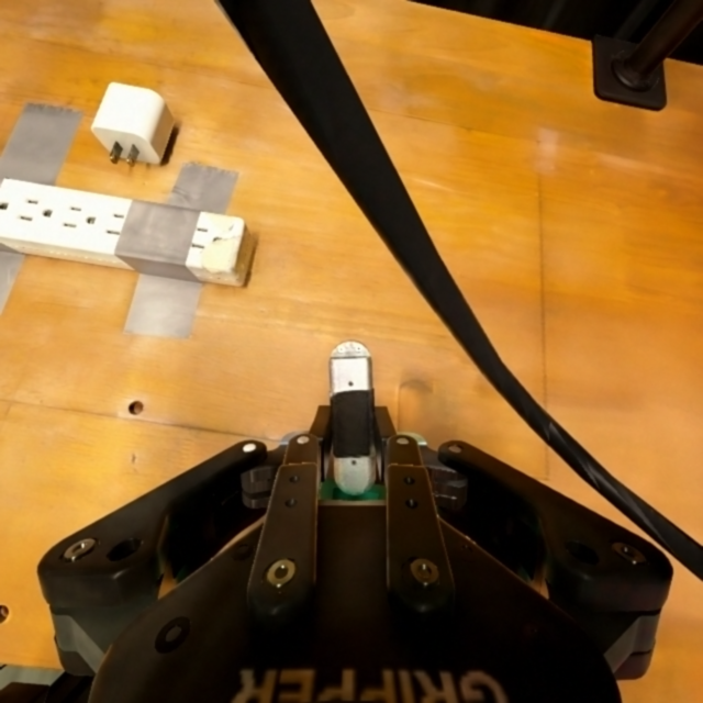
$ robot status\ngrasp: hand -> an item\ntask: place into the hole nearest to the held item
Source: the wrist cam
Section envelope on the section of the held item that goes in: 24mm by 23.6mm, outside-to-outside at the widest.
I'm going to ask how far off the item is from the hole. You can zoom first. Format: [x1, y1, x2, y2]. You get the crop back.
[260, 380, 490, 610]
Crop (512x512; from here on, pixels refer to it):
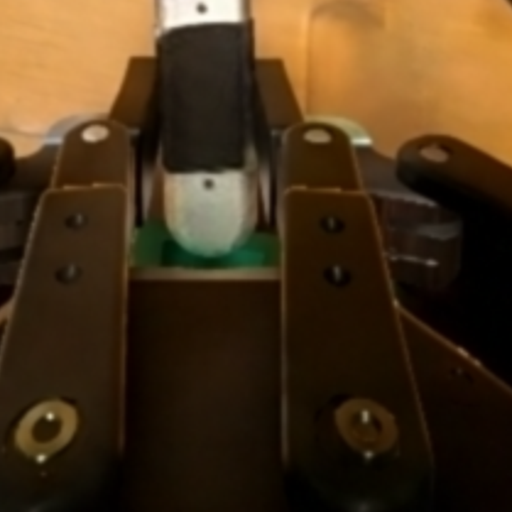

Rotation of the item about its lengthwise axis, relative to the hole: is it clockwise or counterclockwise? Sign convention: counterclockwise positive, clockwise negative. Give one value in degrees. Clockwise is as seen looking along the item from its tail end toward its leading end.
-1

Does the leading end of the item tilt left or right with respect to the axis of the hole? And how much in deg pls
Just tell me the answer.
right, 14°

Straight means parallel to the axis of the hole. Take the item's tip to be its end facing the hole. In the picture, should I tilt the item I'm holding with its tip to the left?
Yes

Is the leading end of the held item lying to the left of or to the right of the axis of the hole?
left

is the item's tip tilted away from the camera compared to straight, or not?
no

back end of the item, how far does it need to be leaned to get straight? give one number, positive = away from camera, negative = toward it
-10°

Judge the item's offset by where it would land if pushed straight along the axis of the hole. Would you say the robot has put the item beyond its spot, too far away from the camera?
Yes

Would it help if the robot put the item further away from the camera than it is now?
No

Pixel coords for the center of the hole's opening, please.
(214, 293)

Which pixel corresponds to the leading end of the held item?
(212, 233)

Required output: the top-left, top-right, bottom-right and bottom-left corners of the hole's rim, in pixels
(162, 238), (266, 253), (276, 358), (153, 342)

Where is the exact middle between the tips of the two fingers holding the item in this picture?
(206, 97)

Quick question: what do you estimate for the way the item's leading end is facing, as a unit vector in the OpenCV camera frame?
[0.04, 0.99, 0.14]

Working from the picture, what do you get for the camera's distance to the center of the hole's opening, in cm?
17.9 cm

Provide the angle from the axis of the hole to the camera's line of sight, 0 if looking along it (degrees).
41°

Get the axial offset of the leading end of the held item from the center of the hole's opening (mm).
3.7 mm

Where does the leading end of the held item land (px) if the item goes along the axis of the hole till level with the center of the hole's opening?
(210, 243)

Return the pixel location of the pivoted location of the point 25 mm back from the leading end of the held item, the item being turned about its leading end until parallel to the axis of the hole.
(229, 159)
